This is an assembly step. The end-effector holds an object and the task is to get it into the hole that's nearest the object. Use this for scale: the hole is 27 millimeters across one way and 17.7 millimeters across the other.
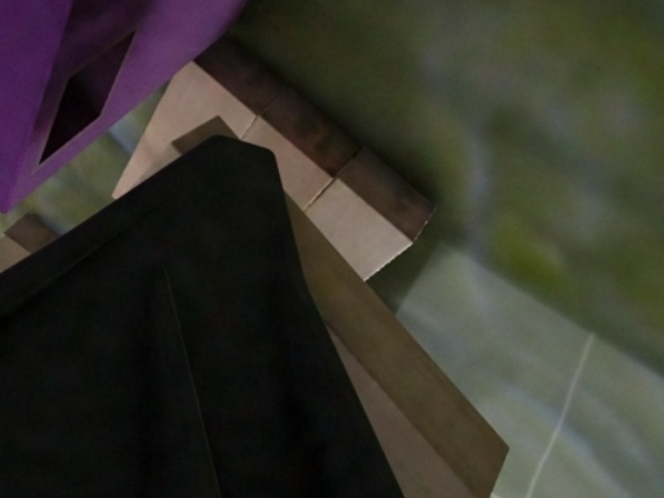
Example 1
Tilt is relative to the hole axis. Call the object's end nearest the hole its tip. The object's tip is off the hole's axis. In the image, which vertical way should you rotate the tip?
Down

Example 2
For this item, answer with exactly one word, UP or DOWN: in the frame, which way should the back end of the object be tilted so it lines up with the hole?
UP

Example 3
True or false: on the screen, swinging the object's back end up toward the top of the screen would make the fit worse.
False
